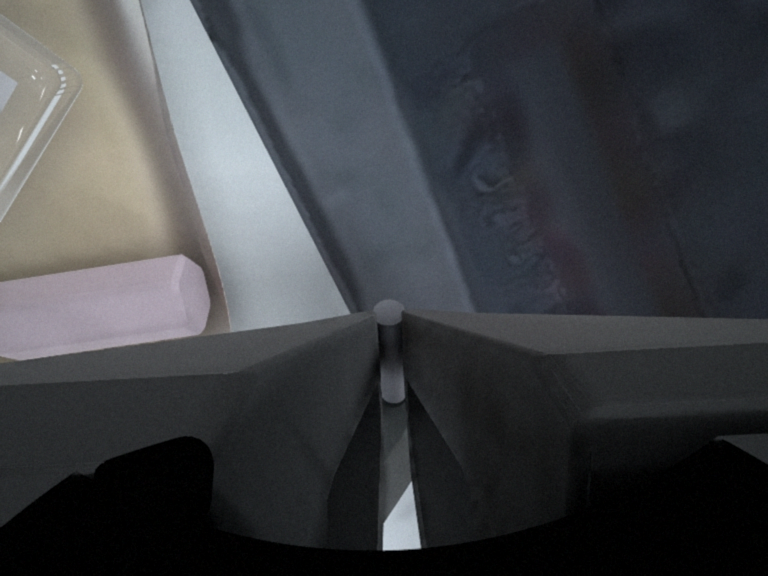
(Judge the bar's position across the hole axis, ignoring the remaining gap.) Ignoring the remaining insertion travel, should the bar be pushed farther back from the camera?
Yes.

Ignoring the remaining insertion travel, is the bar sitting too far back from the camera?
No.

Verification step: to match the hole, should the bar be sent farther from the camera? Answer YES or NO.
YES
